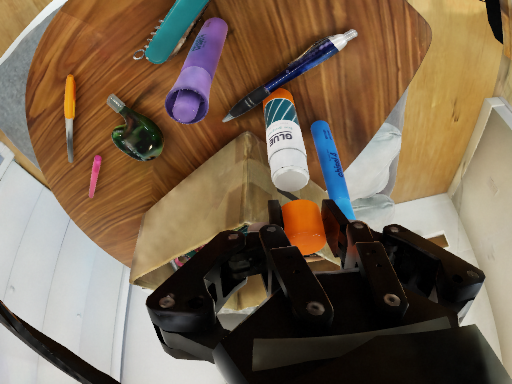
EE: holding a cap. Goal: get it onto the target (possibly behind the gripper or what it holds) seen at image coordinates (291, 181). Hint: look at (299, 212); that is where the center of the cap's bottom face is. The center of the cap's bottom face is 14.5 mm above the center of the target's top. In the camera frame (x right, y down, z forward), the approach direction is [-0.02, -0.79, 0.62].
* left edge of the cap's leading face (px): (278, 215)
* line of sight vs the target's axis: 50 degrees
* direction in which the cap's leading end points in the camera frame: [-0.01, -0.75, 0.66]
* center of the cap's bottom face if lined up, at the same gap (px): (293, 200)
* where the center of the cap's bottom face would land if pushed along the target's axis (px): (296, 194)
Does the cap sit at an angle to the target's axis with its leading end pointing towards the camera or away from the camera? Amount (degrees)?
away, 4 degrees
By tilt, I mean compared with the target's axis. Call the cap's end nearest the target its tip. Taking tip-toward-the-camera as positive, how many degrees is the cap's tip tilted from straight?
-4 degrees
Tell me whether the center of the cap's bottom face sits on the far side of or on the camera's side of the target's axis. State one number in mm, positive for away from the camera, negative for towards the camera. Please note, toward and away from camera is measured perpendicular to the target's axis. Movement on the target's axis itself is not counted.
14.6
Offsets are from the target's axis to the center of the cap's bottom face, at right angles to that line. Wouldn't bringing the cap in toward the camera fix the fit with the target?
Yes
